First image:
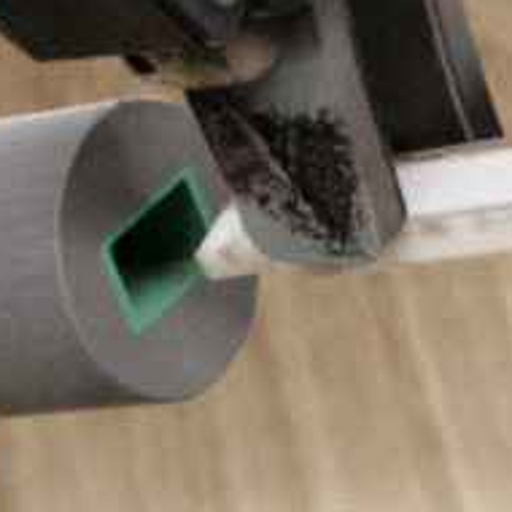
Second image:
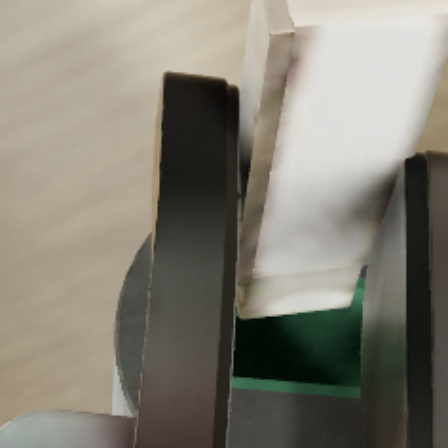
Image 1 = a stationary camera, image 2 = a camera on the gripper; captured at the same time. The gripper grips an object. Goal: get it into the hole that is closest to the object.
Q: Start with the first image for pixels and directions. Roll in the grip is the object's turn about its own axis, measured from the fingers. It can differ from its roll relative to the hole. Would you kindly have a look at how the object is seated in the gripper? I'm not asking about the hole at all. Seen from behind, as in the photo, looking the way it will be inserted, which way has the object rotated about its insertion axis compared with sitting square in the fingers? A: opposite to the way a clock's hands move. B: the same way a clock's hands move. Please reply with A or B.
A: A
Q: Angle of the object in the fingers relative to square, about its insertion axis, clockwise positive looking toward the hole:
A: -12.3°
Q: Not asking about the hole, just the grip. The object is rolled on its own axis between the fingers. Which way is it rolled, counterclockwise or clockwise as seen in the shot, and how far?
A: Counterclockwise, 12.3°
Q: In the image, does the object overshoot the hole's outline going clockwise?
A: No.
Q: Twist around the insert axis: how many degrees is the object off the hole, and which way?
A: 14.7°, counterclockwise
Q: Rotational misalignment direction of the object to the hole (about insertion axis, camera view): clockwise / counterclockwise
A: counterclockwise
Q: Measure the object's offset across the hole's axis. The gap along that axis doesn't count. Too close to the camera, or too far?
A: Too far.
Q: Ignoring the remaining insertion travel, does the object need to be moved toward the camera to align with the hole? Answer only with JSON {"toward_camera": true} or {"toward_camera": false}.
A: {"toward_camera": true}
